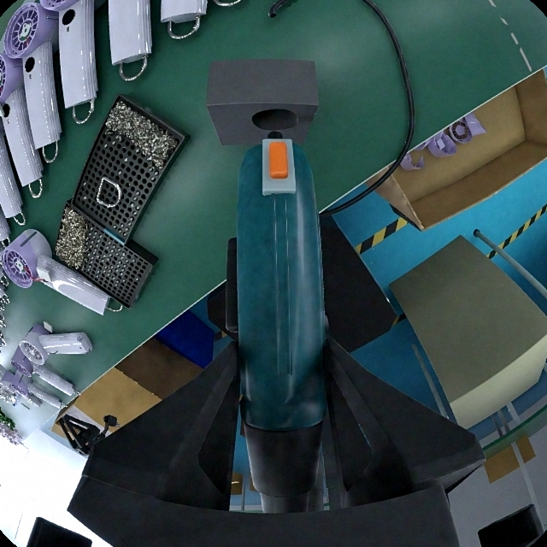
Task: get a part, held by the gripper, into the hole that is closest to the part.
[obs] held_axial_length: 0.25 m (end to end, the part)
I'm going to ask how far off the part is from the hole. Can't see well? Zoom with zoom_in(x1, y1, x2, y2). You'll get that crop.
zoom_in(120, 50, 360, 290)
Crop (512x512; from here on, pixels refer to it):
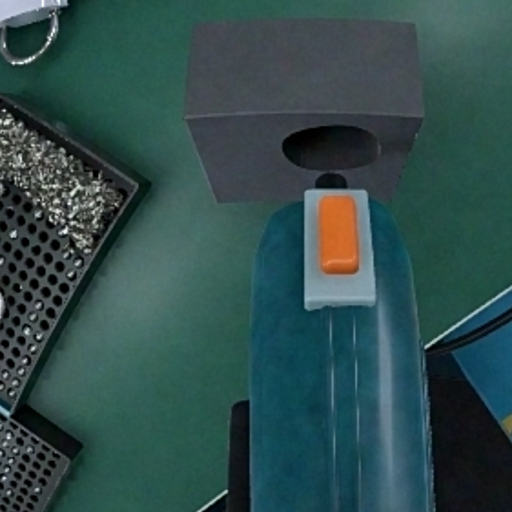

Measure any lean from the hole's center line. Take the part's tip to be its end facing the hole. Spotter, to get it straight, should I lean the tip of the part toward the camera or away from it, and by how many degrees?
Toward the camera, 20°

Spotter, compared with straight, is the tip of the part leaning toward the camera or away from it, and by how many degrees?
Away from the camera, 20°

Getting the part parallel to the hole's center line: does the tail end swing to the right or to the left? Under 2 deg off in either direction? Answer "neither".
neither

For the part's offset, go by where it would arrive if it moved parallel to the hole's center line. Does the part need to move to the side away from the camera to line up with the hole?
No
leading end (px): (330, 183)
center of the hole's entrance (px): (331, 149)
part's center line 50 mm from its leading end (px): (336, 333)
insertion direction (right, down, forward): [-0.01, -1.00, -0.08]
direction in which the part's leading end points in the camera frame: [-0.02, -0.96, 0.27]
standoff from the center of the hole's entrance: 10 mm
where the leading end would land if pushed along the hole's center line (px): (330, 152)
